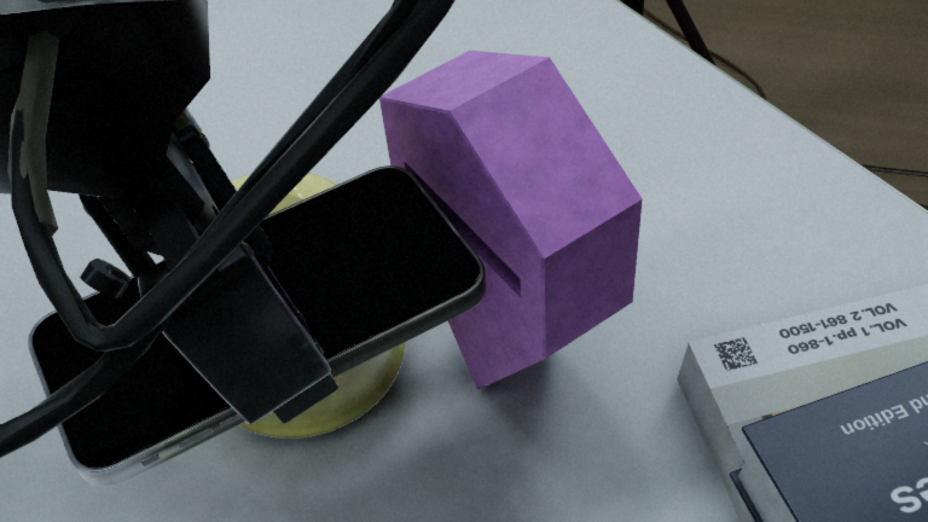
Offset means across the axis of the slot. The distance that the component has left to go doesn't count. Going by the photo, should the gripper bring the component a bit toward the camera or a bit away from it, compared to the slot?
A bit away from the camera, 13 mm.
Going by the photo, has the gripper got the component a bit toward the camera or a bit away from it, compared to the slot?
A bit toward the camera, 13 mm.
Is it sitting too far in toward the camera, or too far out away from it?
Too far in toward the camera
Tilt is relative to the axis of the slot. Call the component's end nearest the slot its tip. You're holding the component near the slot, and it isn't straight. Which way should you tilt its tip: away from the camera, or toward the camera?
away
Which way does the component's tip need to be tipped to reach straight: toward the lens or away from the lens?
Away from the lens, by 3.1°.
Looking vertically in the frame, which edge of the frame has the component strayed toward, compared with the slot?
The top edge
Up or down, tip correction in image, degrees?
Up 4.6°
